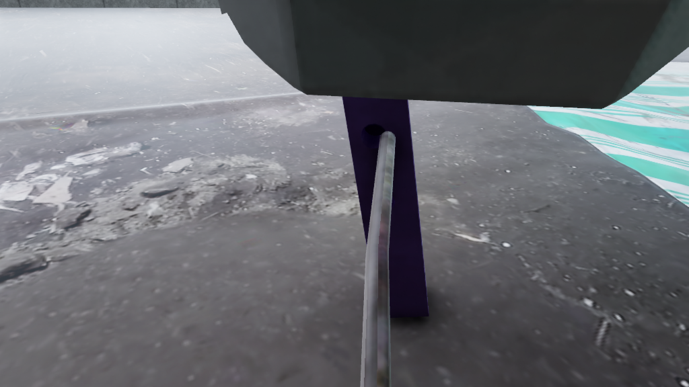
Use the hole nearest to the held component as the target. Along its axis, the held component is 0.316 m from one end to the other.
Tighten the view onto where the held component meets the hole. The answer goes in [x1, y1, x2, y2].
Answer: [340, 80, 440, 180]
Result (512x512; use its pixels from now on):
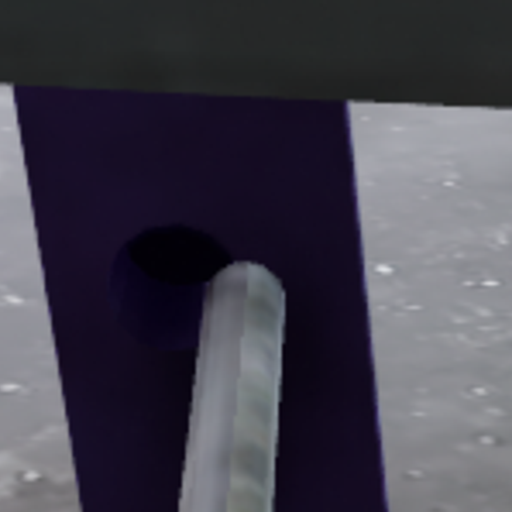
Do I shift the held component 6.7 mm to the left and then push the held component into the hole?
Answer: Not yet. Swing the held component's back end 11° nearer to the camera, pivoting on its leading end. Then make that move, and guide it straight in.
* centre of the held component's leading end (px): (245, 287)
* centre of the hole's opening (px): (172, 288)
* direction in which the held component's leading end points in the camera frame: [0.11, -0.61, 0.79]
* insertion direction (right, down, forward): [0.12, -0.44, 0.89]
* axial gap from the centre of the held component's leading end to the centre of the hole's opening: 0.4 mm
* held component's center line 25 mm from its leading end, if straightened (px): (237, 382)
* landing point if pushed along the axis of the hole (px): (245, 285)
